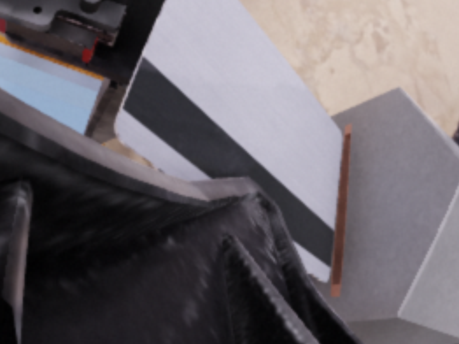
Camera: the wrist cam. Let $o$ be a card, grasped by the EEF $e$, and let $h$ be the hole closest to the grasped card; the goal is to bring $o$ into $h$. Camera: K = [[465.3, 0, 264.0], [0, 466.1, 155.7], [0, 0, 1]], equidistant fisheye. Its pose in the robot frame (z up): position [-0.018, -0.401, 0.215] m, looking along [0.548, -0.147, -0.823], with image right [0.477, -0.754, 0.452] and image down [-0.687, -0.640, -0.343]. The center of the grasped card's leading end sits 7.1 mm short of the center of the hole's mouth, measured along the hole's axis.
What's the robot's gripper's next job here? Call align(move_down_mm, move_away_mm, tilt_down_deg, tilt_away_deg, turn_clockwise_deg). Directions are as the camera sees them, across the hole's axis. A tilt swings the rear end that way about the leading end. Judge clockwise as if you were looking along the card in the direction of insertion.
align(-1.2, 4.7, 9, 12, 0)
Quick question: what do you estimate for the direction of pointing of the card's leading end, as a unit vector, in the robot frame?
[0.29, -0.81, -0.51]
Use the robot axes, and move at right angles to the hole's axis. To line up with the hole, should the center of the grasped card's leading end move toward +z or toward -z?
-z
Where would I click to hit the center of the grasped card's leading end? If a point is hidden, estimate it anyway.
[335, 204]
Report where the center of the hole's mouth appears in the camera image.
[342, 204]
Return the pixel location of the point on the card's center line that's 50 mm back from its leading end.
[251, 118]
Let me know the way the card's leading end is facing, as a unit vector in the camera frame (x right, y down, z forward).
[0.52, 0.49, 0.69]
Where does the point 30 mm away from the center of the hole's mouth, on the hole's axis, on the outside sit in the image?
[280, 167]
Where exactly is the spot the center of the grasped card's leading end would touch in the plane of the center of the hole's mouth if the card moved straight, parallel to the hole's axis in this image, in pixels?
[348, 211]
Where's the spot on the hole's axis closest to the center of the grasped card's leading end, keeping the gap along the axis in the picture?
[329, 196]
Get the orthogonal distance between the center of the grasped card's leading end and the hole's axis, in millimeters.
4.8 mm
